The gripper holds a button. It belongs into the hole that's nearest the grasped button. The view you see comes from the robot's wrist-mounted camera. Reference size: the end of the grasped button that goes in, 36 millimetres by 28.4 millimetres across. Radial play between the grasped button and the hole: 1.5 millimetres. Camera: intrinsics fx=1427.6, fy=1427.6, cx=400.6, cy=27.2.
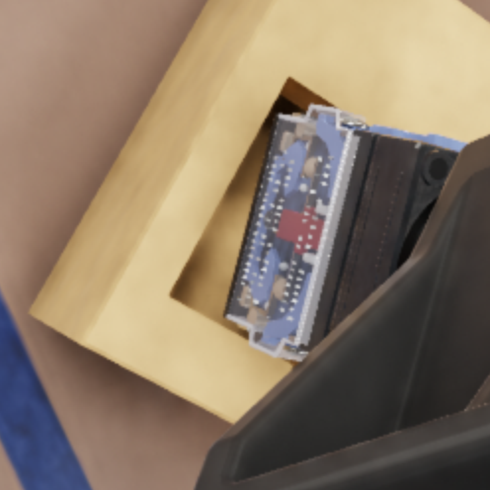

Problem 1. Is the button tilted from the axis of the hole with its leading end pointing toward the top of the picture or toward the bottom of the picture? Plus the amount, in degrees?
2° up
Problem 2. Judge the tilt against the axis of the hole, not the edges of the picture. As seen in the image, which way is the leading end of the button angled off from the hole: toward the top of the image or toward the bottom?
top
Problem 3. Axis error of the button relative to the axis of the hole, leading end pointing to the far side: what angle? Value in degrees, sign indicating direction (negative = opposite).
-7
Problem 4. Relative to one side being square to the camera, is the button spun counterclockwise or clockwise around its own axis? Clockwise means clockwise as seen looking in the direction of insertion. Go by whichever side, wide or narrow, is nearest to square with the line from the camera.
Counterclockwise
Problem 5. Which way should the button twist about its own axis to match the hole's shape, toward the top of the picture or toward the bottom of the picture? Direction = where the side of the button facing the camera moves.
Up
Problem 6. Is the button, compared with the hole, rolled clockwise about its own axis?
No
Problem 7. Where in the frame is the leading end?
(324, 231)
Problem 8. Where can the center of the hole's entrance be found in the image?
(308, 230)
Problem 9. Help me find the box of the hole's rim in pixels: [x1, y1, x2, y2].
[167, 75, 435, 384]
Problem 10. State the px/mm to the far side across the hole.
5.6
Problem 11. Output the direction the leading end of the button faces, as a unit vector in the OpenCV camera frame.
[-0.56, -0.04, 0.82]
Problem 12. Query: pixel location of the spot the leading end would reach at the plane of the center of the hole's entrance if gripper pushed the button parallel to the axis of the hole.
(309, 227)
